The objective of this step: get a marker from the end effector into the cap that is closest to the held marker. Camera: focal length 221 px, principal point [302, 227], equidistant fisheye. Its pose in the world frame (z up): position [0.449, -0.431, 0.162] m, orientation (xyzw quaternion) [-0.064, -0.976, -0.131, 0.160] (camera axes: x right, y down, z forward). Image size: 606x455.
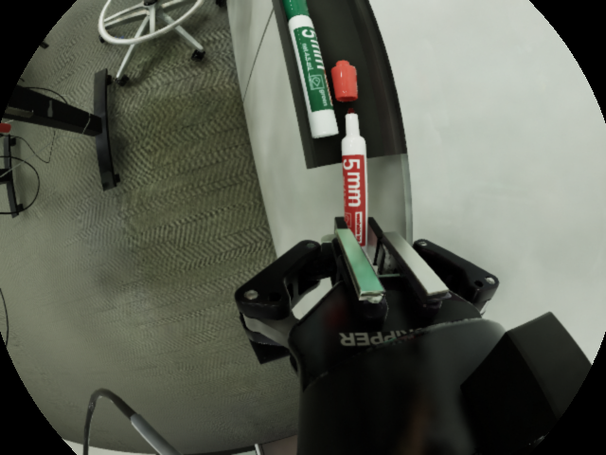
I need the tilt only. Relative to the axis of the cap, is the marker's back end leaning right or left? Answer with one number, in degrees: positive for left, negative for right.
0.4

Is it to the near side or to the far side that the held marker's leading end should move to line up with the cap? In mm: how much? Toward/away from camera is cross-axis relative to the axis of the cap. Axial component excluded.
Hard to tell from this view: somewhere between 9.0 mm to the near side and 3.0 mm to the far side. I'd look again from closer, or from another side.

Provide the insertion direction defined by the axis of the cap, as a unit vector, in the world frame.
[0.00, -1.00, 0.01]

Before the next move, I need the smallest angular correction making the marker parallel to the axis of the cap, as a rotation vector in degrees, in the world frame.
[-2, 0, 2]

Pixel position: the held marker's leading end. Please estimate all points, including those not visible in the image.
[350, 108]

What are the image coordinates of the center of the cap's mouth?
[346, 99]

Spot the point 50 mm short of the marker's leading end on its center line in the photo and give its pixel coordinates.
[355, 176]

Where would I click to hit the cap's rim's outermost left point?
[337, 99]

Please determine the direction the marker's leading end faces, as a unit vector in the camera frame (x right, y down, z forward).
[-0.06, -0.97, -0.25]

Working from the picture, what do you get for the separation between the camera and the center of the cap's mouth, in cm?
16.6 cm

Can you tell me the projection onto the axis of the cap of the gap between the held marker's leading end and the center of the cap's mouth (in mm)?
6.8 mm

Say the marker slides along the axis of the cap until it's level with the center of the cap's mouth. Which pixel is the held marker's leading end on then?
[349, 99]

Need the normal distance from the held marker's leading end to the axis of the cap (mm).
2.8 mm
